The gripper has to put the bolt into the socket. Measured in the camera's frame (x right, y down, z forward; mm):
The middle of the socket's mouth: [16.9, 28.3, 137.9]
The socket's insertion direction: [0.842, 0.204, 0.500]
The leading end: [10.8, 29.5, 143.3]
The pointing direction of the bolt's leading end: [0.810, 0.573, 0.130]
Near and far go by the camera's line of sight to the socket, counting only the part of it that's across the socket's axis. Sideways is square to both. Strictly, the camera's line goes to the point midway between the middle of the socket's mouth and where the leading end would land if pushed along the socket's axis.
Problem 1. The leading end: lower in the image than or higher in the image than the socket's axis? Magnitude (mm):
lower, 1 mm
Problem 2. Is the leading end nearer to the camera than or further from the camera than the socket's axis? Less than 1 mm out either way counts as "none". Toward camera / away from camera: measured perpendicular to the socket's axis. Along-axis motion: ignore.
further
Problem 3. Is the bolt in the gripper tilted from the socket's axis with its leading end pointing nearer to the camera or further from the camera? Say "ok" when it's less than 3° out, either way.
nearer
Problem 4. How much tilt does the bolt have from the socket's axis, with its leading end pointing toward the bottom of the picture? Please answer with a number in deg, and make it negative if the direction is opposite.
26
